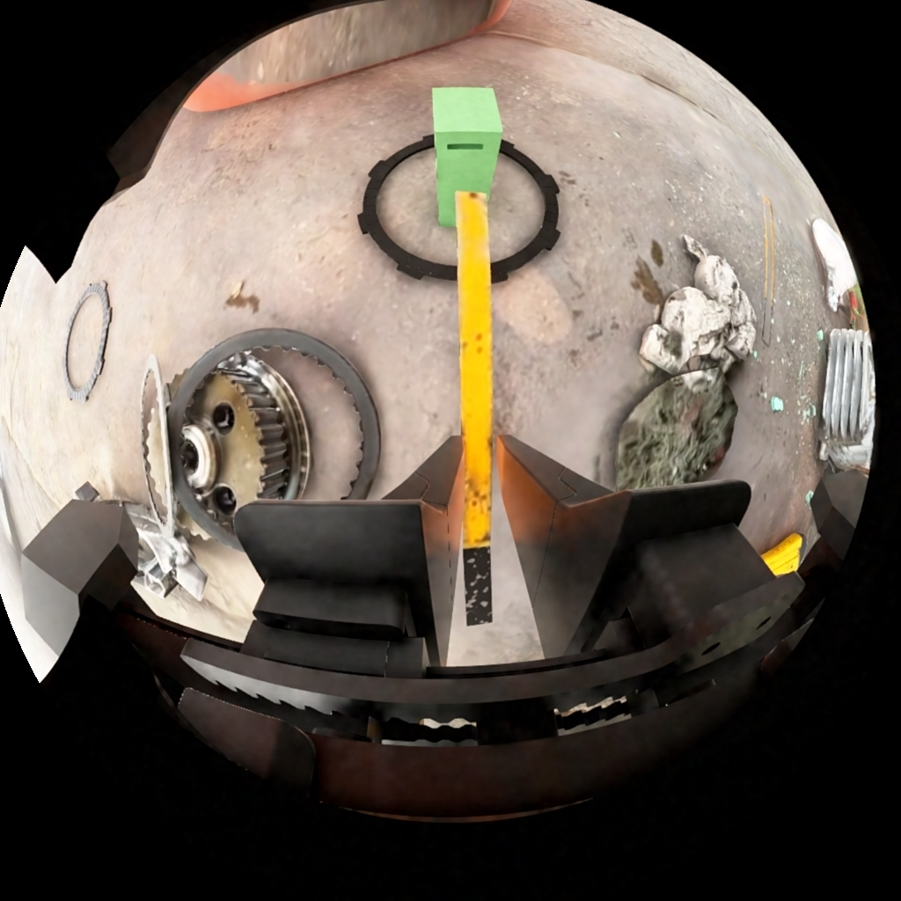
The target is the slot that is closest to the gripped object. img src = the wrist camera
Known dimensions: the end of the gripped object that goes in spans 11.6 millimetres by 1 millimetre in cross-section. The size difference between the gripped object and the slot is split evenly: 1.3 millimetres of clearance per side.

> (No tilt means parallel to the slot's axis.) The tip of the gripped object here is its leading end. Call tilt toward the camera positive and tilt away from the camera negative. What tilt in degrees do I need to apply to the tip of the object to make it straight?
-5°

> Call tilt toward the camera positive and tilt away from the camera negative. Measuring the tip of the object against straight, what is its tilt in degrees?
+5°

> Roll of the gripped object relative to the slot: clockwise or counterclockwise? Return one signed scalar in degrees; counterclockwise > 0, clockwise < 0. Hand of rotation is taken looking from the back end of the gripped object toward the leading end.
-8

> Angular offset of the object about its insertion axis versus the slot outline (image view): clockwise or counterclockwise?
clockwise

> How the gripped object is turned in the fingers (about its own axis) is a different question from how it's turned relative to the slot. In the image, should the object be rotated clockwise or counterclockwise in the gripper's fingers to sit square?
counterclockwise

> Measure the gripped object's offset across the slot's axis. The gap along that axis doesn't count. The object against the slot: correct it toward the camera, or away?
toward the camera

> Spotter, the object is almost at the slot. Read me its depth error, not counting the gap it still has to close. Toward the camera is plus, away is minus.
-2.4 mm
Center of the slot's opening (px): (465, 146)
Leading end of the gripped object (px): (470, 192)
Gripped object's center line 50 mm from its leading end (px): (476, 316)
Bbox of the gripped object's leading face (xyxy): [455, 190, 486, 194]
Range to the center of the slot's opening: 14.7 cm
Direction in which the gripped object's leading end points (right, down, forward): [-0.03, -0.97, -0.22]
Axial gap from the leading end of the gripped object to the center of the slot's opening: 24.2 mm
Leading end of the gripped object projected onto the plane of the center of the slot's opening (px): (466, 150)
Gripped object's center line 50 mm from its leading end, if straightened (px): (481, 313)
